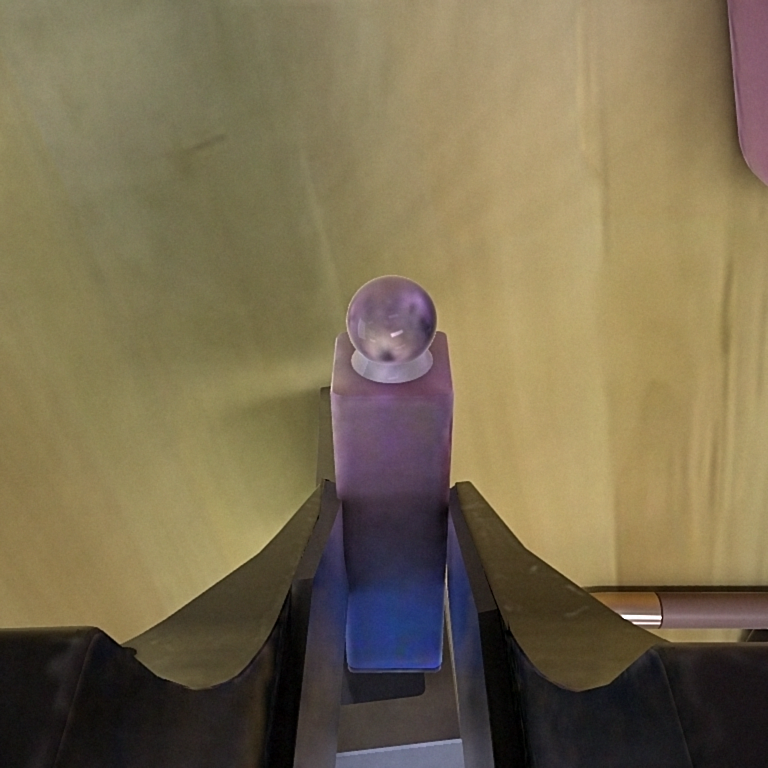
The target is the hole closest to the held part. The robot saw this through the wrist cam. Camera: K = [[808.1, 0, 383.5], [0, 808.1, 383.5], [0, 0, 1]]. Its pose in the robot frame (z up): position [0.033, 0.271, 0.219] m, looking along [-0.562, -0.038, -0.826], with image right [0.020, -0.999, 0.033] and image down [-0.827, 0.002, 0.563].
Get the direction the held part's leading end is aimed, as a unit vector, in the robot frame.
[-1.00, -0.03, -0.02]
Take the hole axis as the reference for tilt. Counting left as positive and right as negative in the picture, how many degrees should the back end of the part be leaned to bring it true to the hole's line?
7°
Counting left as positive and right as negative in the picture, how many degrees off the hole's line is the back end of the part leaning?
-7°
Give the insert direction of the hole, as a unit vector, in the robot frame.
[-0.99, -0.17, 0.00]
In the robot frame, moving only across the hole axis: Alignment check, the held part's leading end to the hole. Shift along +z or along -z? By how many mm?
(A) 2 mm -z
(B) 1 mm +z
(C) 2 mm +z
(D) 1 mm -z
D
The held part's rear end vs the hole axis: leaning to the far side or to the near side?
near side
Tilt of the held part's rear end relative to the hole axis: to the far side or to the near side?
near side
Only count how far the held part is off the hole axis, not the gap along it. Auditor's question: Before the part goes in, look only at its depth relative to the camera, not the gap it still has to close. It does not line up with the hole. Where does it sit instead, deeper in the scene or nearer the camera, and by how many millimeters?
Nearer the camera, 2 mm
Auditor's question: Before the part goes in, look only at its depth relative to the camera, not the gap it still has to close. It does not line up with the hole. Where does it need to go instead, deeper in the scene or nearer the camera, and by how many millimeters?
Deeper in the scene, 2 mm
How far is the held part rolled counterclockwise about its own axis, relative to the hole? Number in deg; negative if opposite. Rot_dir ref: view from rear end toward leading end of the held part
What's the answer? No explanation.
-2
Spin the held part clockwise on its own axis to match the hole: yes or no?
no
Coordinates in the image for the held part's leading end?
(394, 634)
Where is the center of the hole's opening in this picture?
(377, 661)
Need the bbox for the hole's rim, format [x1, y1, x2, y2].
[332, 619, 426, 706]
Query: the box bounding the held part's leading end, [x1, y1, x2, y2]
[348, 598, 441, 673]
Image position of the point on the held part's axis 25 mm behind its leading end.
(393, 550)
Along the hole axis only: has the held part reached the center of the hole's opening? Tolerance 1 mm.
no
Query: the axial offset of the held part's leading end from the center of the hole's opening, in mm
9
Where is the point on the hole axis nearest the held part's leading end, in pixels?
(371, 632)
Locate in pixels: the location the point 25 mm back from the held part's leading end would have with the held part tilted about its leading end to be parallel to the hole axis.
(376, 550)
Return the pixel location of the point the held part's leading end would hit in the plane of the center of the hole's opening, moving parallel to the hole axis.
(400, 662)
